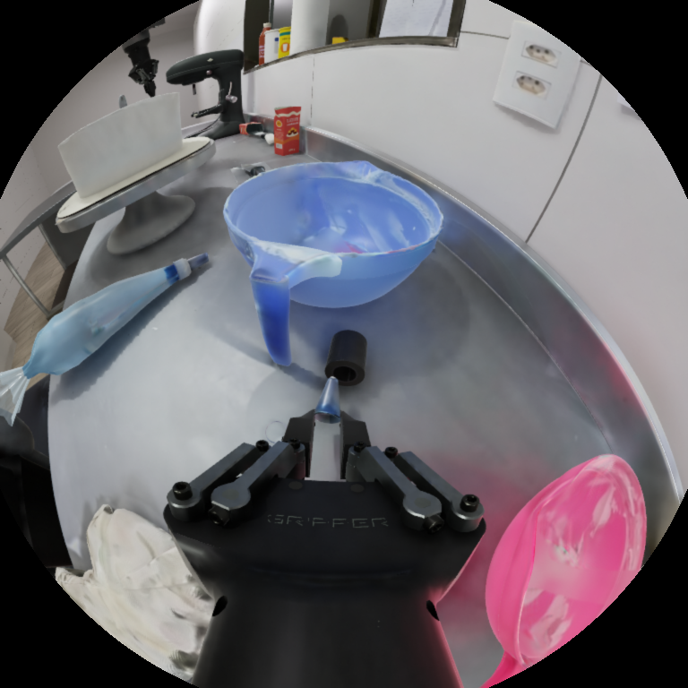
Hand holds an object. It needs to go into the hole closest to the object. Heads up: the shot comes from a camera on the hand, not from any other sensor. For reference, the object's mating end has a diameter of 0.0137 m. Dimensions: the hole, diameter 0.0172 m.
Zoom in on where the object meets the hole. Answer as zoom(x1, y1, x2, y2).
zoom(270, 330, 400, 460)
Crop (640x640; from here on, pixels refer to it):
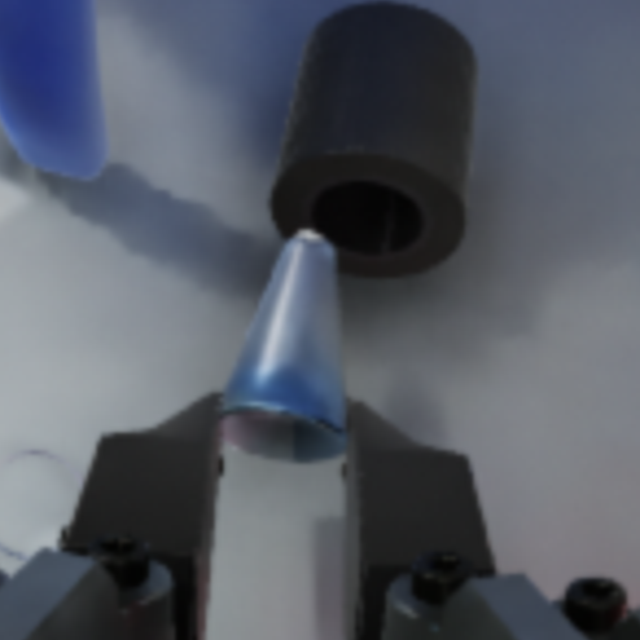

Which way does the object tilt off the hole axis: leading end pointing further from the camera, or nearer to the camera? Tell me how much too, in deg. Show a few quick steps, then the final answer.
If it were straight, the object would be seen about 52° from end-on
It's seen about 60° from end-on
Its rear end leans 60 - 52 = 8° further from the camera, so its leading end points nearer to the camera
Answer: 8° nearer

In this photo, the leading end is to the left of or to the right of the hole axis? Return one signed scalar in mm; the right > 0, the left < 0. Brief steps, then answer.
Leading end at [312, 236], hole at [367, 219]
Gap along the axis ≈ 10.5 mm
Pushed straight in, it lands at [322, 181]
Its miss has a component of 49.9 px to the left
Scale that way ≈ 6.69 px/mm
Offset = 49.9 / 6.69 = 7.5 mm
Answer: -7.5

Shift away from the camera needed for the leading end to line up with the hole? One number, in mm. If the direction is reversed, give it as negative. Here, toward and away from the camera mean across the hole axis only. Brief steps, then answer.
Leading end at [312, 236], hole at [367, 219]
Gap along the axis ≈ 10.5 mm
Pushed straight in, it lands at [322, 181]
Its miss has a component of 29.8 px nearer to the camera
Scale that way ≈ 4.31 px/mm
Offset = 29.8 / 4.31 = 6.9 mm
Answer: 6.9

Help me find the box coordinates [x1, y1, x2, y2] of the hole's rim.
[310, 181, 423, 254]

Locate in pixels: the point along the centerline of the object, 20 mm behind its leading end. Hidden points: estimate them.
[290, 364]

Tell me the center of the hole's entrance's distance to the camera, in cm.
19.1 cm

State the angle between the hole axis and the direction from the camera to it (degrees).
51

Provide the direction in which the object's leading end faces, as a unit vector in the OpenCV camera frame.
[0.12, -0.78, 0.61]

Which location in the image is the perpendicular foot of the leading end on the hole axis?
[358, 274]
